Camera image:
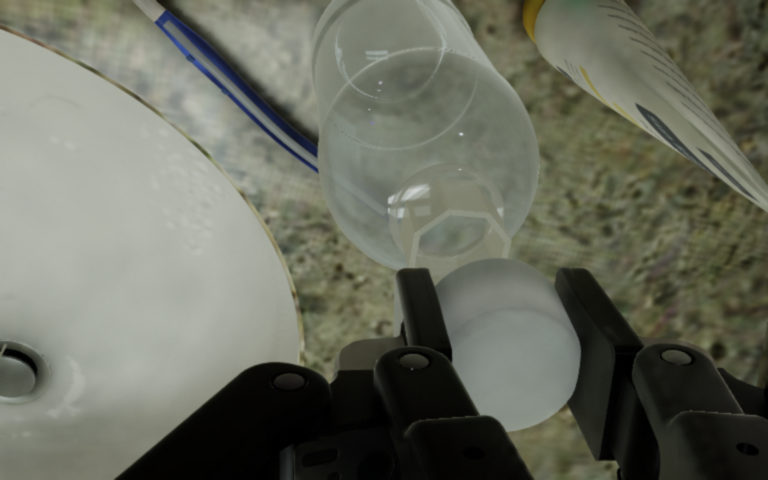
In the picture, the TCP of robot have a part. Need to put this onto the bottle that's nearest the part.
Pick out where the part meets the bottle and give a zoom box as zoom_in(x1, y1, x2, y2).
zoom_in(360, 180, 630, 450)
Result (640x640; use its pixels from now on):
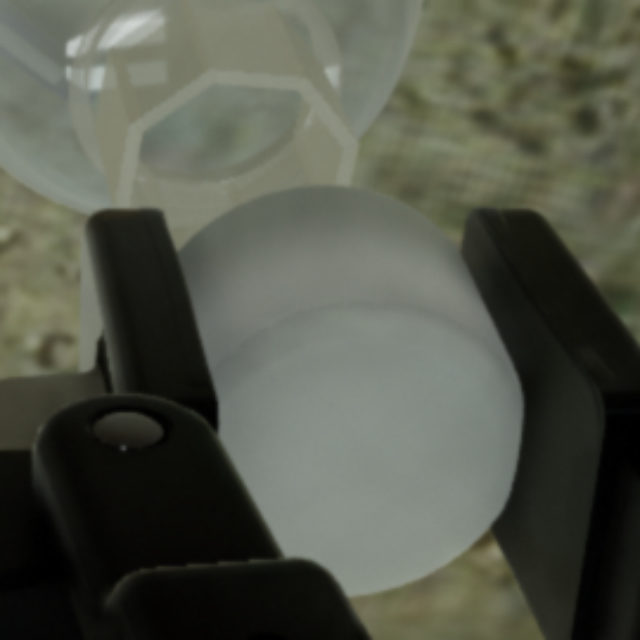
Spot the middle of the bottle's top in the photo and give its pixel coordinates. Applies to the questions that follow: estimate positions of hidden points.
(236, 178)
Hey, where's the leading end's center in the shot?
(309, 334)
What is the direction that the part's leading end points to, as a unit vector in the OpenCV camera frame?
[-0.06, -0.43, 0.90]
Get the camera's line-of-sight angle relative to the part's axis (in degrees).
33 degrees
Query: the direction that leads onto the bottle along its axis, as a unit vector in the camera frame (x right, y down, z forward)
[-0.08, -0.49, 0.87]
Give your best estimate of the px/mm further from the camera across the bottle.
9.0
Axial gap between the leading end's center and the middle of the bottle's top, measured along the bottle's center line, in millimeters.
20.6 mm
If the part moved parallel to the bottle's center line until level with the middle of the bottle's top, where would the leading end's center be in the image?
(266, 210)
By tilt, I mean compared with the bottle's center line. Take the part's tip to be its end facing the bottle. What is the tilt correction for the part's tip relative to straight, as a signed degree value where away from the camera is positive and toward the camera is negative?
-4°
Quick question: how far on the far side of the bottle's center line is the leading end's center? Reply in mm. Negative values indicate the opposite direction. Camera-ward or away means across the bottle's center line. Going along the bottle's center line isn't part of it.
4.4
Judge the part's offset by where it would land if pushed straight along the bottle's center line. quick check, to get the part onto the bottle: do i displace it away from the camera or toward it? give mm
toward the camera, 4.4 mm
